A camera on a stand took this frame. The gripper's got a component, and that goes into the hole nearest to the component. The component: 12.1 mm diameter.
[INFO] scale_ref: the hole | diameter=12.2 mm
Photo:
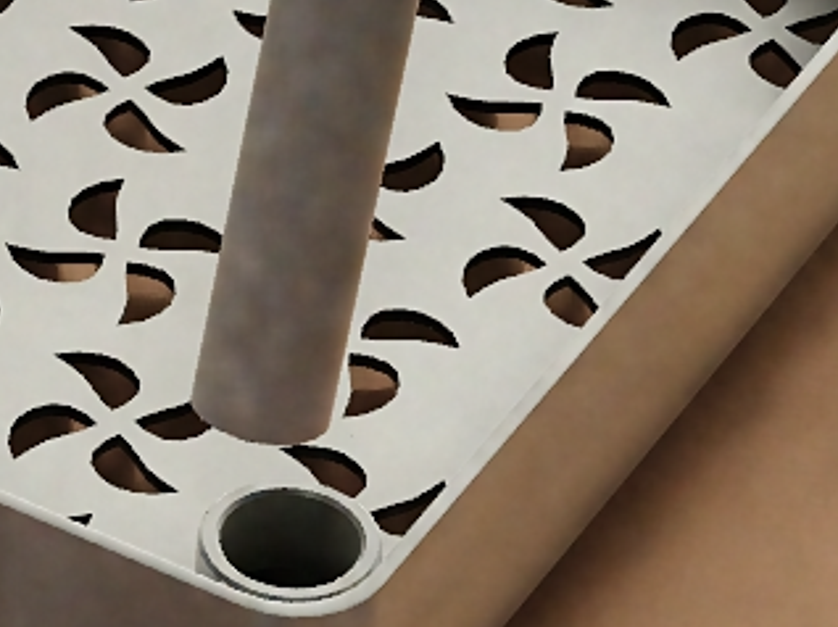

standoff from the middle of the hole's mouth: 13.6 mm
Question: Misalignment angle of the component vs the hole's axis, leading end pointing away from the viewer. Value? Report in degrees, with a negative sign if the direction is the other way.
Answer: -14
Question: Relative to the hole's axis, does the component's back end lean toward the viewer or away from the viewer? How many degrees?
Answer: 14° away
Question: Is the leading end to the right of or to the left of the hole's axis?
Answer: left
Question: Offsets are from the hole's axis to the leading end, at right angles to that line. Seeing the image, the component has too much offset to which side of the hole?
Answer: The left
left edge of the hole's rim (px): [218, 531]
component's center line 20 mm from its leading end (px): [302, 205]
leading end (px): [259, 413]
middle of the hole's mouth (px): [290, 538]
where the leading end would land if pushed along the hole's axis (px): [249, 532]
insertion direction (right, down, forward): [-0.04, 0.75, 0.66]
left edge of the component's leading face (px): [189, 400]
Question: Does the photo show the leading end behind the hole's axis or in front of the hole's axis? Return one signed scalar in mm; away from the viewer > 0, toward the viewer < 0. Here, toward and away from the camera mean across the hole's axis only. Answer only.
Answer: +0.3
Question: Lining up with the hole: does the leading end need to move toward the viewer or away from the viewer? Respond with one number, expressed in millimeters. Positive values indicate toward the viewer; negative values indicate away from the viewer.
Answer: +0.3
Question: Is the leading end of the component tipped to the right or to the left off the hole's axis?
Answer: left
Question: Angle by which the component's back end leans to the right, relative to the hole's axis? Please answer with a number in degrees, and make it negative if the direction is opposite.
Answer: +6
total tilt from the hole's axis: 15°
